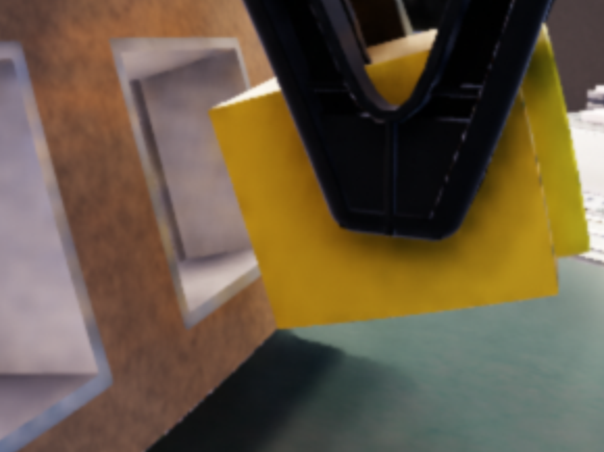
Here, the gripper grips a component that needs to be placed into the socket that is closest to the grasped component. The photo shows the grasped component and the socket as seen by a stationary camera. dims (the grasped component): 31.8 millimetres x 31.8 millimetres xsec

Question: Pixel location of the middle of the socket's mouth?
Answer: (216, 162)
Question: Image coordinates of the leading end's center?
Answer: (285, 187)
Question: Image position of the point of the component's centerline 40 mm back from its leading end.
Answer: (548, 131)
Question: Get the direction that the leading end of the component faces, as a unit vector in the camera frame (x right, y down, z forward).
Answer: [-0.80, 0.18, 0.57]
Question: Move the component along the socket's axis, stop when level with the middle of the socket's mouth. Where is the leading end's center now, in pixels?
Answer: (224, 199)
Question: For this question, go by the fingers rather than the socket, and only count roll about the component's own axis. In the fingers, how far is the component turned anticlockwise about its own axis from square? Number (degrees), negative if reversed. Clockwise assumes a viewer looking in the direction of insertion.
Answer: 7
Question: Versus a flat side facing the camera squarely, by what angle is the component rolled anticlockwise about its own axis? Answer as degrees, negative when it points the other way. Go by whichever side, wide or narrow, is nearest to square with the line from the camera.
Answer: 14
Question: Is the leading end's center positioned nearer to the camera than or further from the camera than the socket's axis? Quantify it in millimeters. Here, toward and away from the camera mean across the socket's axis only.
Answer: further, 0.1 mm
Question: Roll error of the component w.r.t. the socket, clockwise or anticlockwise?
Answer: anticlockwise
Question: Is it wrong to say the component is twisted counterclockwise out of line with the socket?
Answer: No
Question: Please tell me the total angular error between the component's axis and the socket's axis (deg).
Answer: 1°
